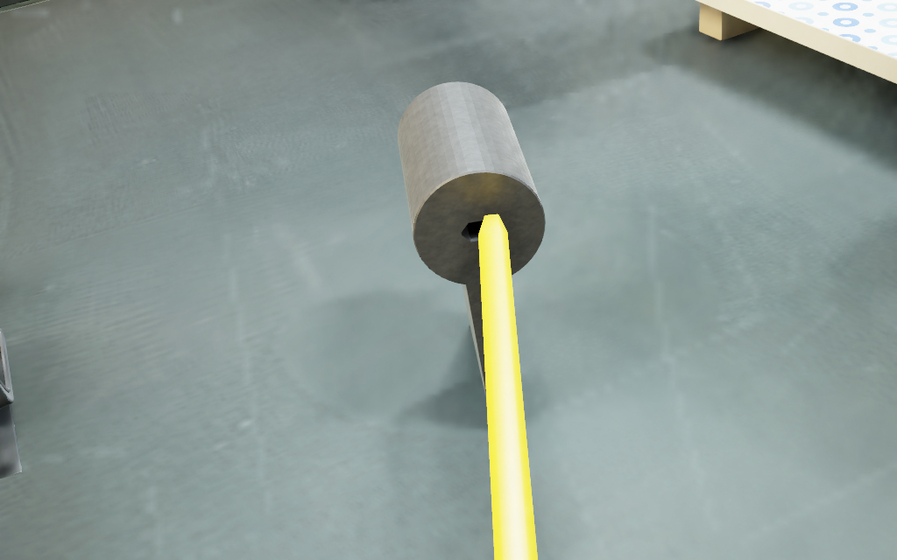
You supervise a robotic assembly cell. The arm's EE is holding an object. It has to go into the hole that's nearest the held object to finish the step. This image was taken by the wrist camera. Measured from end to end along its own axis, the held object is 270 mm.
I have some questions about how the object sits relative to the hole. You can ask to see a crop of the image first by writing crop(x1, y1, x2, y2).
crop(400, 140, 580, 320)
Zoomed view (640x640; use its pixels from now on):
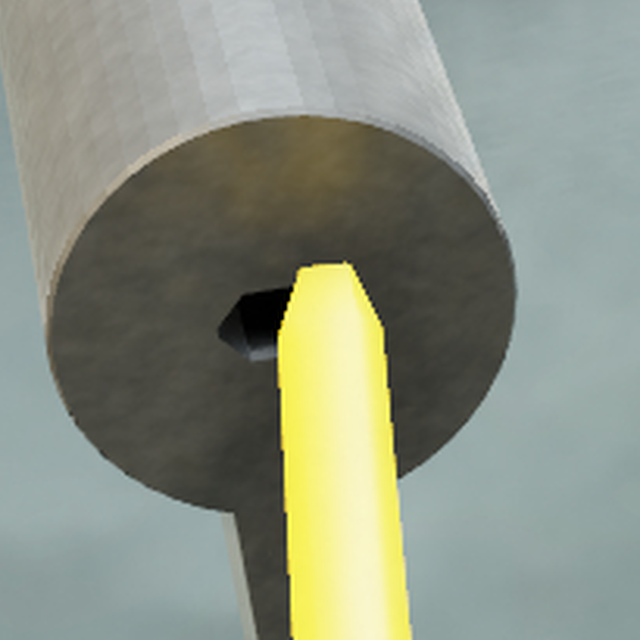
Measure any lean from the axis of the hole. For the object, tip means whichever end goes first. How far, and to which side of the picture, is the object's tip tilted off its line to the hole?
6° to the right
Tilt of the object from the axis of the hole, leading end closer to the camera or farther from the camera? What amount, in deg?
0°
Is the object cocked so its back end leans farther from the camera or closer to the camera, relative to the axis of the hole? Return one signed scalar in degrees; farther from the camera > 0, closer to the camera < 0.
0
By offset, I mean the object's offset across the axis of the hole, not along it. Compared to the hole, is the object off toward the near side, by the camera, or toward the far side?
Toward the near side, 5.6 mm.
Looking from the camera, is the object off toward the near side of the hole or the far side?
Near side
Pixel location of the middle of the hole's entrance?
(283, 322)
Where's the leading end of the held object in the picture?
(325, 268)
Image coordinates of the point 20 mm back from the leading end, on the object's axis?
(337, 443)
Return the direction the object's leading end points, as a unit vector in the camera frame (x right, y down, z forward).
[0.00, -0.58, 0.81]
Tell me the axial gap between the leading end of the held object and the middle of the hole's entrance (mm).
4.1
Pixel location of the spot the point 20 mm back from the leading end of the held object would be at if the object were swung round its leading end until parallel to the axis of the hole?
(374, 434)
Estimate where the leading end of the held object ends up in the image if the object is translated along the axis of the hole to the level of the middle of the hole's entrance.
(316, 237)
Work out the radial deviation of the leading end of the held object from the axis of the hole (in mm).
6.7
